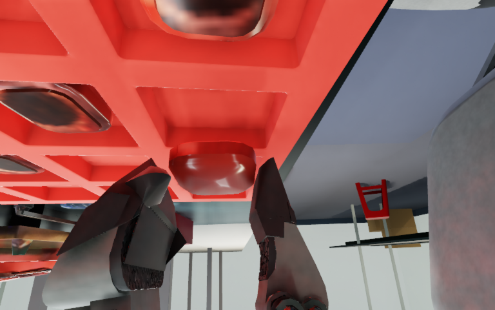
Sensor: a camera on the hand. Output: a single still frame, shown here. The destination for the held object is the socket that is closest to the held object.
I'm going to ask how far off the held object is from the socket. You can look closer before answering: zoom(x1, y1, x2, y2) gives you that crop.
zoom(40, 0, 320, 280)
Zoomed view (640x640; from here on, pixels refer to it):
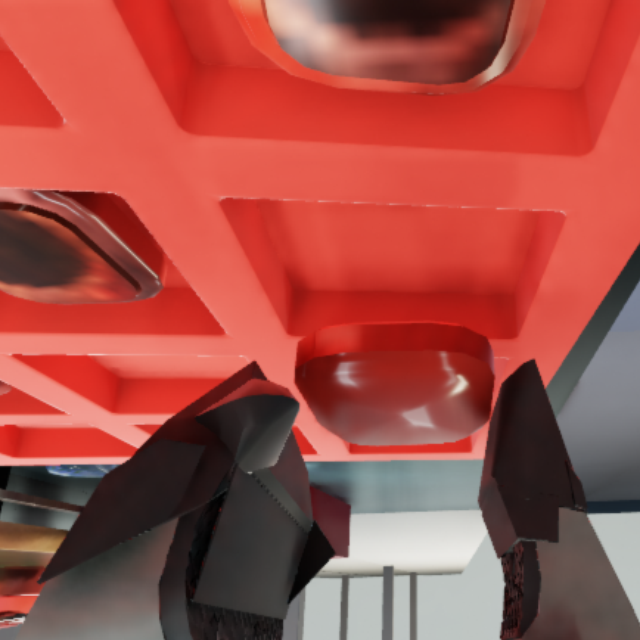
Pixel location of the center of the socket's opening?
(402, 286)
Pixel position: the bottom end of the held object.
(401, 366)
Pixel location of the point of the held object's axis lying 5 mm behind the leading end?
(400, 392)
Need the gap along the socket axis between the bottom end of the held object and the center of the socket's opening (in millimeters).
15 mm
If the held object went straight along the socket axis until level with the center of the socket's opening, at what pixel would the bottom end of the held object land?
(401, 293)
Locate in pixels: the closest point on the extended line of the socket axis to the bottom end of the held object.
(402, 361)
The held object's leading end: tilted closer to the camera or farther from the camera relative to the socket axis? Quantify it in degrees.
farther, 6°
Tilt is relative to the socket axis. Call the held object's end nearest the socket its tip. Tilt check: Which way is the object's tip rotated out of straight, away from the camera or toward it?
The tip is rotated 6° away from the camera.
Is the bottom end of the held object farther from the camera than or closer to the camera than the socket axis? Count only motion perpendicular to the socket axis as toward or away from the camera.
farther
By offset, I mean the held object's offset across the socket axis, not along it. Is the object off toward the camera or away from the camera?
away from the camera
